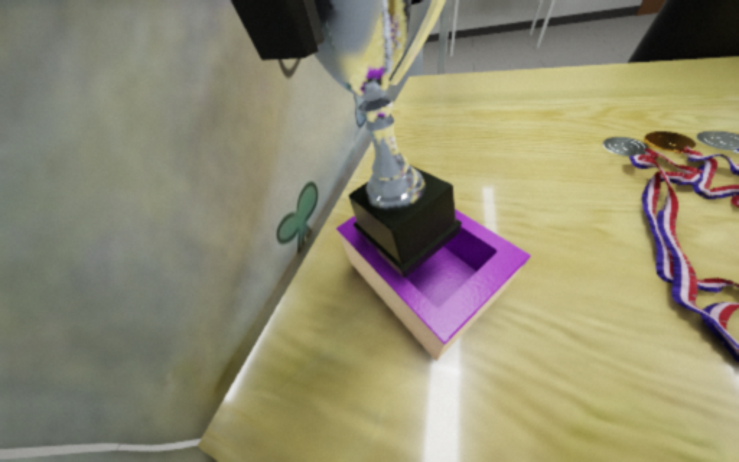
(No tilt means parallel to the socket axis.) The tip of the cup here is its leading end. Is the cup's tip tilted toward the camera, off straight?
Yes.
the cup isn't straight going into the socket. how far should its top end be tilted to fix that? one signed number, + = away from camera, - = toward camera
-2°
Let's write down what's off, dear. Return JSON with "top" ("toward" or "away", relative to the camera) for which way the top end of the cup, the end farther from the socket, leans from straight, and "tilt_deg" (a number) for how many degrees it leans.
{"top": "away", "tilt_deg": 2}
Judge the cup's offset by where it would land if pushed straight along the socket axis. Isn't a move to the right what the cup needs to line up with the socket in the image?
Yes
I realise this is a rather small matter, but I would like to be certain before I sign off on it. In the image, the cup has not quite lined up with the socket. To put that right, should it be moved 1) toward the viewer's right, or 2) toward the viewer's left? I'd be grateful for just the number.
1
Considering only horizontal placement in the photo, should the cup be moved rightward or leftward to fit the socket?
It should be moved rightward.
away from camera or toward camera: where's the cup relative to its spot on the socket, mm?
away from camera, 8.8 mm
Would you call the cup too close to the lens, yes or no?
No
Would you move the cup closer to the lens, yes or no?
Yes
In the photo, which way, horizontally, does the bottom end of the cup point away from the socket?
Right
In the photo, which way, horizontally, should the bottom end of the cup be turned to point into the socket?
Left
